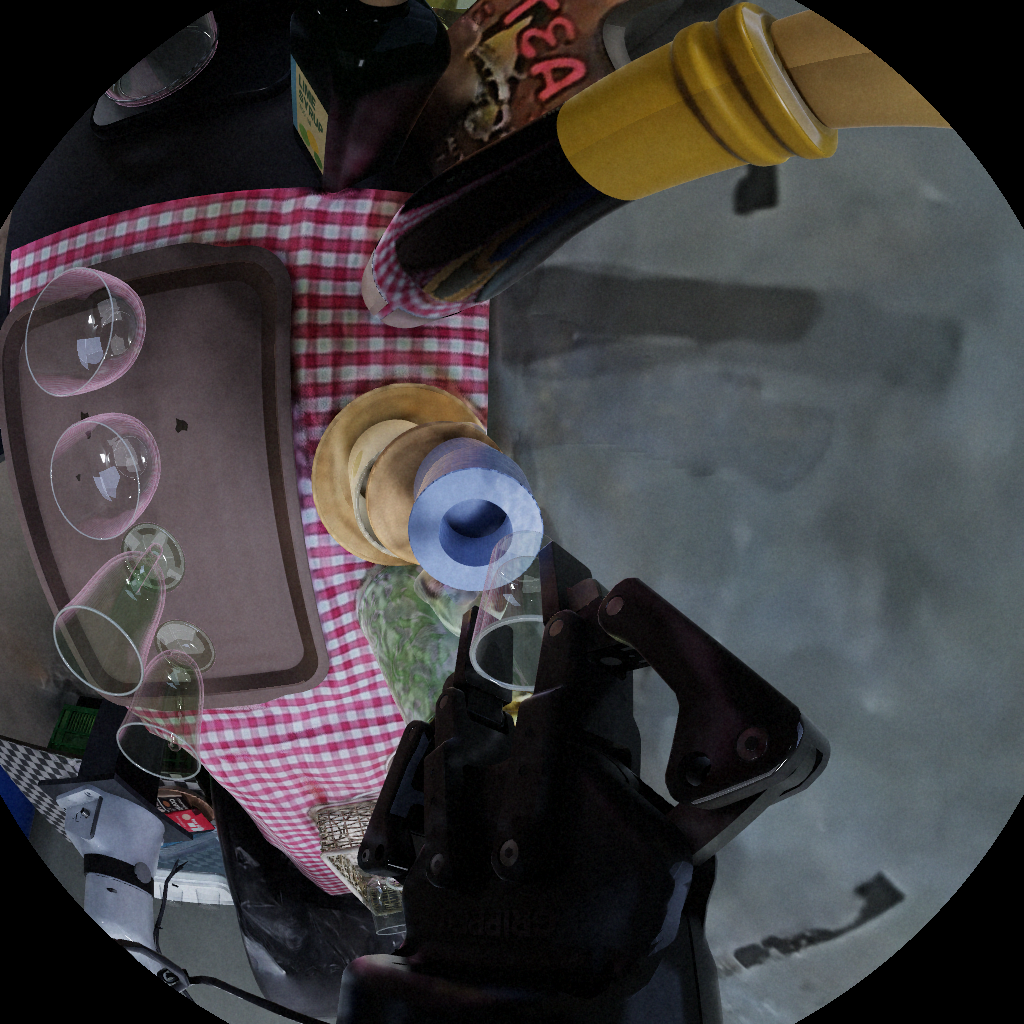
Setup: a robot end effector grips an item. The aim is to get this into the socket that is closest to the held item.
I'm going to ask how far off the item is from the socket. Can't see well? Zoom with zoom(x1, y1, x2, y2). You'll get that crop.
zoom(370, 450, 660, 740)
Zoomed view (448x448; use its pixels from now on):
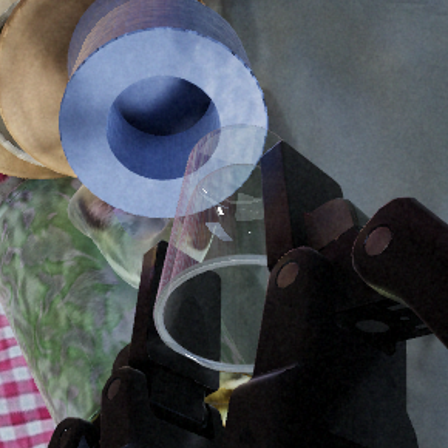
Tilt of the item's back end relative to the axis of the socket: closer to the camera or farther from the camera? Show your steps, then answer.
Leading end at [241, 166]
50 mm back along its center line: [244, 300]
If it were straight, that would be at [269, 276]
The difference has a component of 22.6 px farther from the camera
At about 3.5 px/mm, that's 22.6 / 3.5 = 6.5 mm
Its back end leans asin(6.5 / 50) = 7° that way, so its leading end points closer to the camera
Answer: Farther
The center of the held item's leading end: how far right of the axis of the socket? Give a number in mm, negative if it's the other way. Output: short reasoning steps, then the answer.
Leading end at [241, 166], socket at [163, 129]
Gap along the axis ≈ 24.1 mm
Pushed straight in, it lands at [231, 130]
Its miss has a component of 68.0 px right
Scale that way ≈ 3.18 px/mm
Offset = 68.0 / 3.18 = 21.4 mm
Answer: +21.4
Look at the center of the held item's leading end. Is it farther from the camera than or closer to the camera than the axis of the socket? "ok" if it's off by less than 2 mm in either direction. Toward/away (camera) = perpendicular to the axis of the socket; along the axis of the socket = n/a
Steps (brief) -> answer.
Leading end at [241, 166], socket at [163, 129]
Gap along the axis ≈ 24.1 mm
Pushed straight in, it lands at [231, 130]
Its miss has a component of 9.5 px farther from the camera
Scale that way ≈ 2.88 px/mm
Offset = 9.5 / 2.88 = 3.3 mm
Answer: Farther
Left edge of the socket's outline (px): [106, 137]
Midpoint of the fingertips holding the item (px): [239, 216]
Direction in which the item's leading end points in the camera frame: [0.01, -0.50, 0.87]
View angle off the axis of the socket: 25°
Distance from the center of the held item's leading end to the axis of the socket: 21.6 mm
